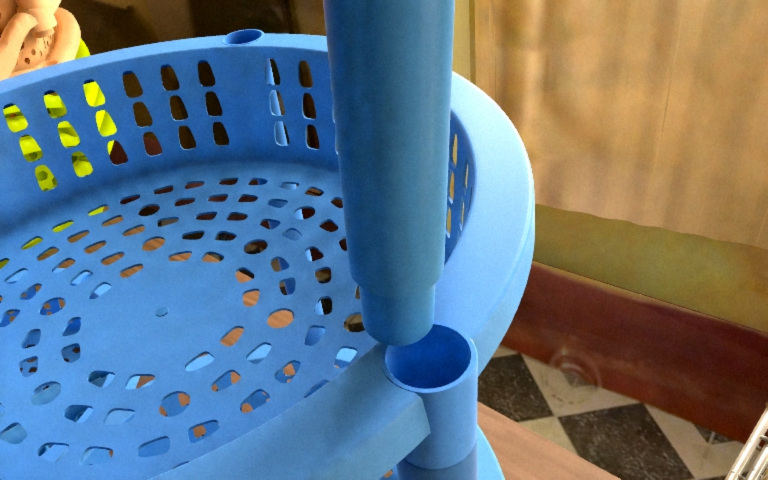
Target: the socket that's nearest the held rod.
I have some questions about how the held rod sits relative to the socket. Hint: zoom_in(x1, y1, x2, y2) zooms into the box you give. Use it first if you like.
zoom_in(190, 70, 600, 480)
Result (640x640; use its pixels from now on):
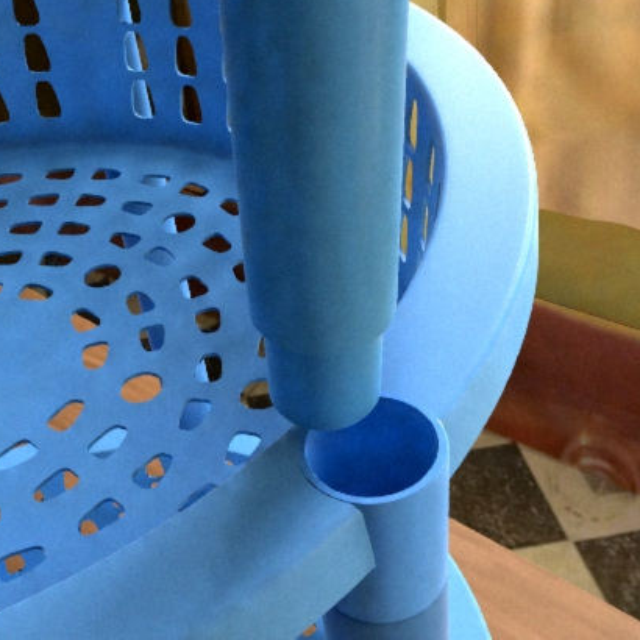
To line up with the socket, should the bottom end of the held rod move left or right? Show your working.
Leading end at [324, 389], socket at [371, 444]
Gap along the axis ≈ 3.2 mm
Pushed straight in, it lands at [326, 404]
Its miss has a component of 40.2 px left
Scale that way ≈ 6.56 px/mm
Offset = 40.2 / 6.56 = 6.1 mm
Answer: right
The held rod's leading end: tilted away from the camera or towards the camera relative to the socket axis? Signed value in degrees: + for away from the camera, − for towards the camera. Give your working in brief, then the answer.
If it were straight, the held rod would be seen about 46° from end-on
It's seen about 42° from end-on
Its back end leans 46 - 42 = 4° towards the camera, so its leading end points away from the camera
Answer: 4
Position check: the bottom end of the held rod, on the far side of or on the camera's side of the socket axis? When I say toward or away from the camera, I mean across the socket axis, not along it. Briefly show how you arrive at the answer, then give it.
Leading end at [324, 389], socket at [371, 444]
Gap along the axis ≈ 3.2 mm
Pushed straight in, it lands at [326, 404]
Its miss has a component of 44.4 px away from the camera
Scale that way ≈ 4.8 px/mm
Offset = 44.4 / 4.8 = 9.2 mm
Answer: far side
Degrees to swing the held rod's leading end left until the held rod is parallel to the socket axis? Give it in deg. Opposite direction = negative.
-4
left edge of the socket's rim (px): [305, 450]
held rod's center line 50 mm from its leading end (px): [316, 113]
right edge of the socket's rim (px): [436, 438]
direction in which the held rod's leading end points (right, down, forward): [0.03, 0.75, 0.66]
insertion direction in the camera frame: [0.10, 0.79, 0.61]
